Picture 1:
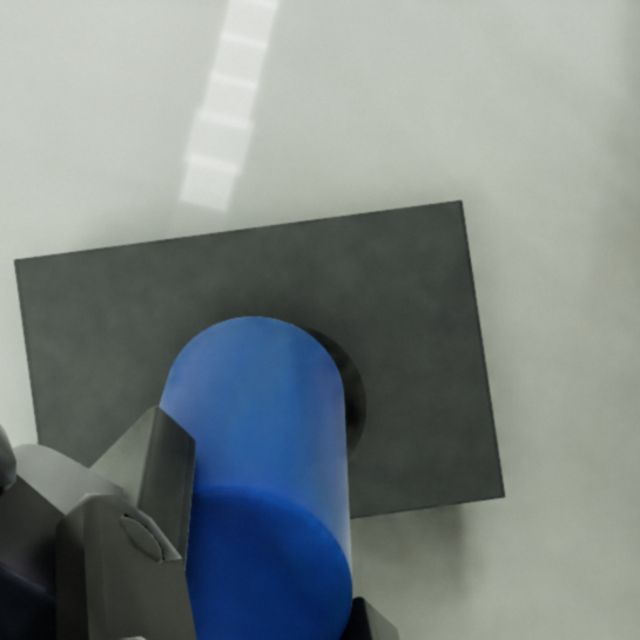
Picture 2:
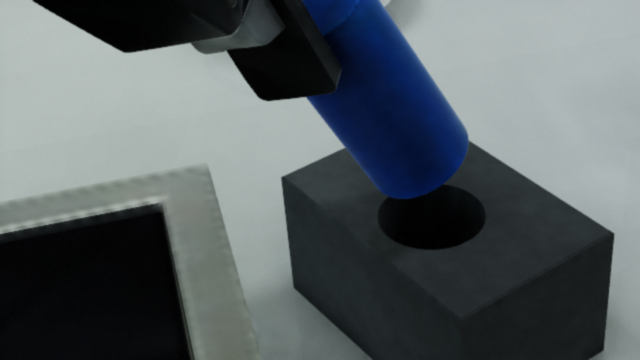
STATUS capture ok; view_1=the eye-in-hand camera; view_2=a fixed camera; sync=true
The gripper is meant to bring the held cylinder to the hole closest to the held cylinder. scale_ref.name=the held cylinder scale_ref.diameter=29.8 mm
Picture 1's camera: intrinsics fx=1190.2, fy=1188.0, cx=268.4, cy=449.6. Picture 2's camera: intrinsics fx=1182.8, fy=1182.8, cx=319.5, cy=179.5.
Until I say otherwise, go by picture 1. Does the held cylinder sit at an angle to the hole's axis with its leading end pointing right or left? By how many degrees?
right, 3°
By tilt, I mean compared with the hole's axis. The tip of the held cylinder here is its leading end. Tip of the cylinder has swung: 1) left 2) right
2
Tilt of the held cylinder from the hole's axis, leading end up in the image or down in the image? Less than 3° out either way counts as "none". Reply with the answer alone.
up
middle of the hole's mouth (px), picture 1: (281, 407)
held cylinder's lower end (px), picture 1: (254, 399)
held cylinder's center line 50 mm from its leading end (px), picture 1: (237, 551)
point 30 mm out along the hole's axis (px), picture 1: (288, 393)
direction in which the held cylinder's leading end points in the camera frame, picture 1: [0.03, -0.43, 0.90]
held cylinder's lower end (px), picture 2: (420, 156)
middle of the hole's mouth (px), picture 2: (431, 215)
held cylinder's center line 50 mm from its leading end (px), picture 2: (332, 35)
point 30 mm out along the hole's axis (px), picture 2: (429, 126)
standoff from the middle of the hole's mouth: 17.2 mm
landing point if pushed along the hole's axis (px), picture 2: (421, 206)
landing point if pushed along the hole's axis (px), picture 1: (253, 407)
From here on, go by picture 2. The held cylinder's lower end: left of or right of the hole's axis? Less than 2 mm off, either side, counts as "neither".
left
